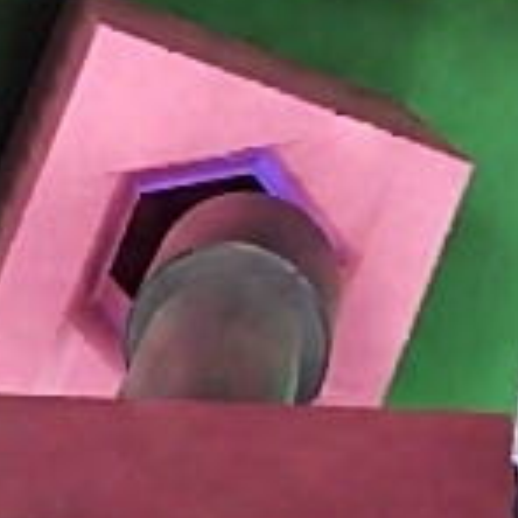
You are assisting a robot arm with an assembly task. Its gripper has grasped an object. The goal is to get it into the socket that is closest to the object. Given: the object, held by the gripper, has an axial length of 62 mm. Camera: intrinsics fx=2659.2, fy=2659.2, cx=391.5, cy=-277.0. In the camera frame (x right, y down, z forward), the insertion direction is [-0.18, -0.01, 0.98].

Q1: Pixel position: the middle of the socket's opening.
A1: (214, 287)
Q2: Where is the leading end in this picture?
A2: (247, 284)
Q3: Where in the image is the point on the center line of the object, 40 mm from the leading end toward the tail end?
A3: (174, 498)
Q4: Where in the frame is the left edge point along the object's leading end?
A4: (152, 284)
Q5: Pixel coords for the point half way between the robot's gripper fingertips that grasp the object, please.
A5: (152, 497)
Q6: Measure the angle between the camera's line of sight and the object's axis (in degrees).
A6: 14 degrees
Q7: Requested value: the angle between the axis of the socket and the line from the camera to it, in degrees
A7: 14 degrees
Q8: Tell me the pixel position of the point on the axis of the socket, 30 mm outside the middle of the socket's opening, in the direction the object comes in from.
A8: (280, 416)
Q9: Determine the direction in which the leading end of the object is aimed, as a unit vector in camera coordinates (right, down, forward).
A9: [0.03, -0.03, 1.00]
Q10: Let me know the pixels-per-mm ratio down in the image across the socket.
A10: 15.8
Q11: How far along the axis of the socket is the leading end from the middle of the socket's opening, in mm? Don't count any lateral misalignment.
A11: Unclear from nearly end-on: about 6 to 24 mm. A side view would settle it.
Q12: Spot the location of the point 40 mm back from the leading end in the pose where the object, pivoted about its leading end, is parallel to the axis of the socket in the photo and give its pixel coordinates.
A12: (359, 482)
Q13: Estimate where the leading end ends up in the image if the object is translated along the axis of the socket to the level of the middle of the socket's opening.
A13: (229, 253)
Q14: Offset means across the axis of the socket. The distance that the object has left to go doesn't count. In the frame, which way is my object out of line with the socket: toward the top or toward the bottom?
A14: top
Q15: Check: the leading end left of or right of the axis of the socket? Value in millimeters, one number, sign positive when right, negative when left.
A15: 1.0
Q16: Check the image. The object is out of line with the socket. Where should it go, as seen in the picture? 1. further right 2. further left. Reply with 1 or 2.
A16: 2
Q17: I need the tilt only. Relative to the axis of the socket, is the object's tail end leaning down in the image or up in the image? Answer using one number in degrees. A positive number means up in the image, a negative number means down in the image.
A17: -1
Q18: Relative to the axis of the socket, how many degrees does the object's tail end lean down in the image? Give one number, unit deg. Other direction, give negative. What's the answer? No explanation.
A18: 1
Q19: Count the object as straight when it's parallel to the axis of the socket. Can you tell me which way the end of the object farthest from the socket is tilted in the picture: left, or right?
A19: Left
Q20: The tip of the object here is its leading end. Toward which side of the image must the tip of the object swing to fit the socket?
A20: Left
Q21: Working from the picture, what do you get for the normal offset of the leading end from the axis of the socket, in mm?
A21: 2.3 mm
